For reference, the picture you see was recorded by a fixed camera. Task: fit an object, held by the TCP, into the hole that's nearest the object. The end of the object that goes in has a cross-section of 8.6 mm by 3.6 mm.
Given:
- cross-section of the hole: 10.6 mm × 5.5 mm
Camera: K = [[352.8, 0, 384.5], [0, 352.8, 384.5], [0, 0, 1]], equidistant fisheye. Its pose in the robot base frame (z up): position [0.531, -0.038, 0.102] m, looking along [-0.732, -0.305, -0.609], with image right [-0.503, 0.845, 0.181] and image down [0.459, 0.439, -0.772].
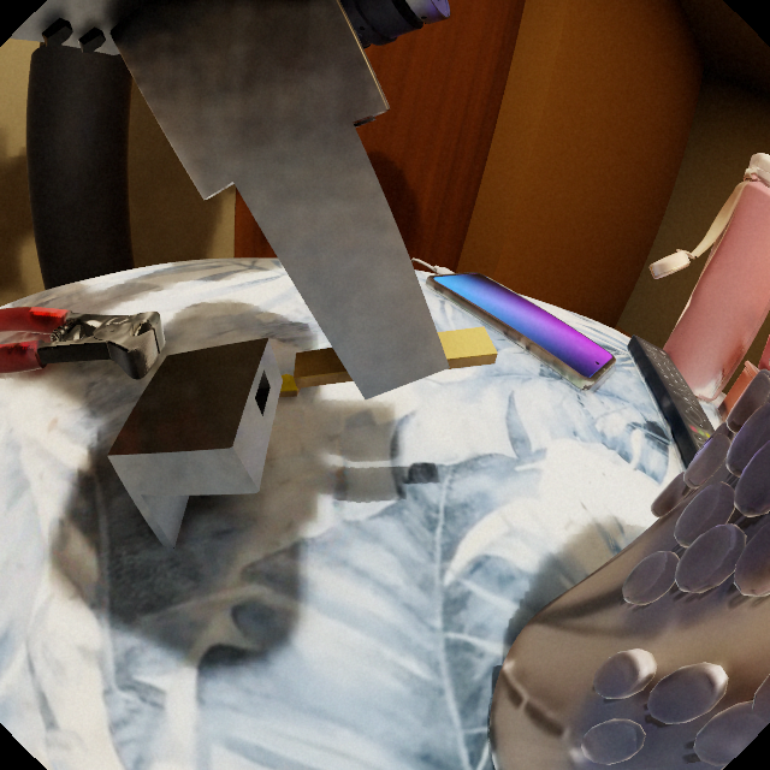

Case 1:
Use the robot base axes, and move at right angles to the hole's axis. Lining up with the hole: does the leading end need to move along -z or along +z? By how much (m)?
-z, 0.003 m
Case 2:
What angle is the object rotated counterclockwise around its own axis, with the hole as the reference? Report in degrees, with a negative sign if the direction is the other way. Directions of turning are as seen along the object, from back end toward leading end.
+12
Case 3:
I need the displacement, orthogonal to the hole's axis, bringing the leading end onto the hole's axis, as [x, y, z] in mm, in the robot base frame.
[1.6, 2.2, -3.1]
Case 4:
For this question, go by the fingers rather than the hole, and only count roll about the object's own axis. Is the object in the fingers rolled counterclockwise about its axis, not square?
Yes
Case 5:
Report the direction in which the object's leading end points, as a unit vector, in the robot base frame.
[0.61, -0.76, -0.24]
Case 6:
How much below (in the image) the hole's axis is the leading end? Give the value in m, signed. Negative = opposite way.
-0.004
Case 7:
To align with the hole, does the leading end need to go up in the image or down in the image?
Down
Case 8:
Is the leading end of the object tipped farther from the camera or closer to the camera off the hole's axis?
Closer
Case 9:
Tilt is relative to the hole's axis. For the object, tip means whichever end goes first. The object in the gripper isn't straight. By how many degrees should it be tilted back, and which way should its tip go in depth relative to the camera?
4°, tip away from the camera
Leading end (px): [295, 370]
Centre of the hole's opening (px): [263, 392]
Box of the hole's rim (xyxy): [254, 369, 270, 416]
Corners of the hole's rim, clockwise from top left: [264, 369], [270, 387], [262, 416], [254, 398]
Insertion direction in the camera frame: [-0.99, 0.12, 0.00]
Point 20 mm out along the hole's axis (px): [346, 382]
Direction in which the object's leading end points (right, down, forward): [-0.99, 0.14, -0.07]
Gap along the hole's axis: 0.009 m
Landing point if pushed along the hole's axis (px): [261, 375]
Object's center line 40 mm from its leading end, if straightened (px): [469, 349]
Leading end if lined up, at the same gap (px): [297, 388]
